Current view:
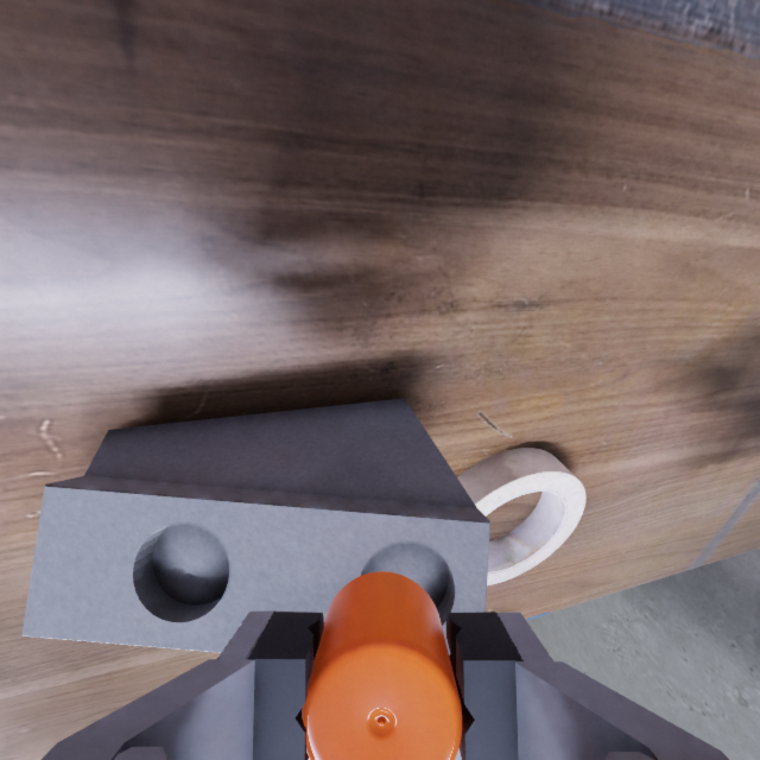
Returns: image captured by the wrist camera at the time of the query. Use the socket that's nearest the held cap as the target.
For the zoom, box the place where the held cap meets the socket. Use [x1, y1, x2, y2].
[160, 380, 540, 760]
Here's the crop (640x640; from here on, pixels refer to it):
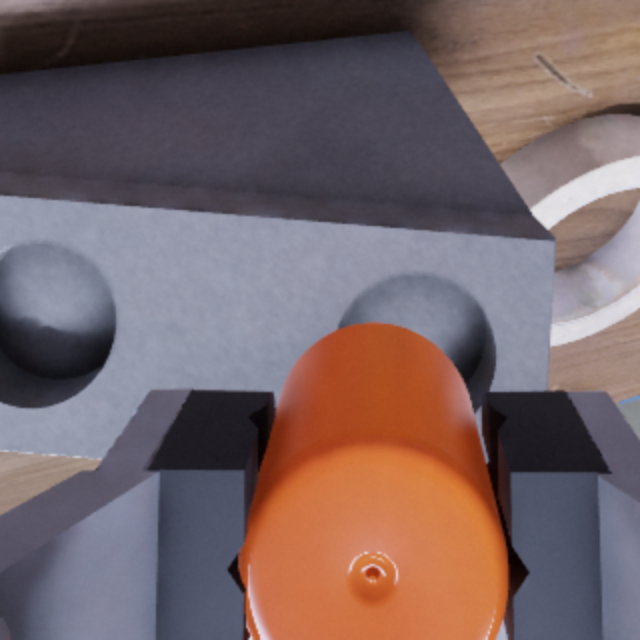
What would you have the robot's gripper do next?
Move the held cap 7.3 mm right and 8.1 mm away from the camera. Then push it straight in.
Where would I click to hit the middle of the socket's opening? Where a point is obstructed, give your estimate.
[414, 355]
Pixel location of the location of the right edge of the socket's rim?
[495, 347]
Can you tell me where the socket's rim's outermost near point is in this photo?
[407, 271]
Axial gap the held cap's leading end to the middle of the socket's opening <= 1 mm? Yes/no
No
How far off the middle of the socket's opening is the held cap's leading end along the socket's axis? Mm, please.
34.5 mm
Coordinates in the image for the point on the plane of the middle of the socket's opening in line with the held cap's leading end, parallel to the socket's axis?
[372, 314]
